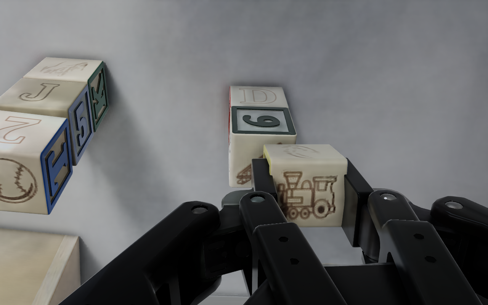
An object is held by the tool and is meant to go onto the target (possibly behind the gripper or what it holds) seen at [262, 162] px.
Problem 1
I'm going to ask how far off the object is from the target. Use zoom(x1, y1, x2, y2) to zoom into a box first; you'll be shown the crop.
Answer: zoom(170, 70, 390, 290)
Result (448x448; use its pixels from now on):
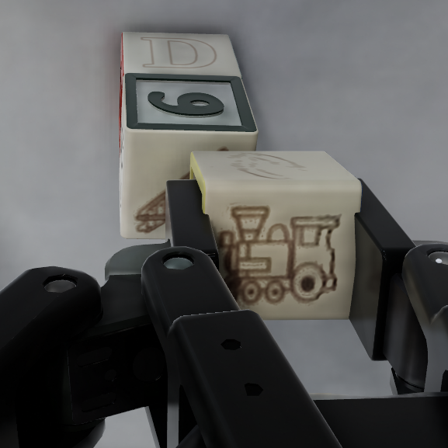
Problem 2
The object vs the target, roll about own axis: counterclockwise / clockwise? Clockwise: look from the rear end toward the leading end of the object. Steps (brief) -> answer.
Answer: Across its leading end, its midline runs from [188, 211] to [320, 210]
Matched to the target, that would run from [188, 208] to [320, 212]
So it's rolled about 2° counterclockwise
=> counterclockwise
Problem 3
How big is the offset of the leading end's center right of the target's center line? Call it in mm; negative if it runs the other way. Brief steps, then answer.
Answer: Leading end at [255, 210], target at [187, 188]
Gap along the axis ≈ 7.0 mm
Pushed straight on, it lands at [250, 193]
Its miss has a component of 60.7 px right
Scale that way ≈ 4.33 px/mm
Offset = 60.7 / 4.33 = 14.0 mm
=> 14.0
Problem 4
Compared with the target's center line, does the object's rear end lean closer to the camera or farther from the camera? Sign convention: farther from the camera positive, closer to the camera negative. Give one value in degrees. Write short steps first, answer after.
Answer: Leading end at [255, 210]
20 mm back along its center line: [271, 239]
If it were straight, that would be at [270, 267]
The difference has a component of 24.1 px closer to the camera
At about 3.82 px/mm, that's 24.1 / 3.82 = 6.3 mm
Its rear end leans asin(6.3 / 20) = 18° that way, so its leading end points farther from the camera
=> -18
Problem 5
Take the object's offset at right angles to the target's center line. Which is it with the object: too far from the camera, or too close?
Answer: Too far from the camera, 4.9 mm.
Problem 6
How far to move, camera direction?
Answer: 4.9 mm toward the camera.
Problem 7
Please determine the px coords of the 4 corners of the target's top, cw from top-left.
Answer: [125, 128], [260, 132], [243, 242], [120, 240]
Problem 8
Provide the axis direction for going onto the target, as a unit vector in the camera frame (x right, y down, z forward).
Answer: [-0.04, -0.53, 0.84]
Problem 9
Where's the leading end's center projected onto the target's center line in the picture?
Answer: [190, 205]
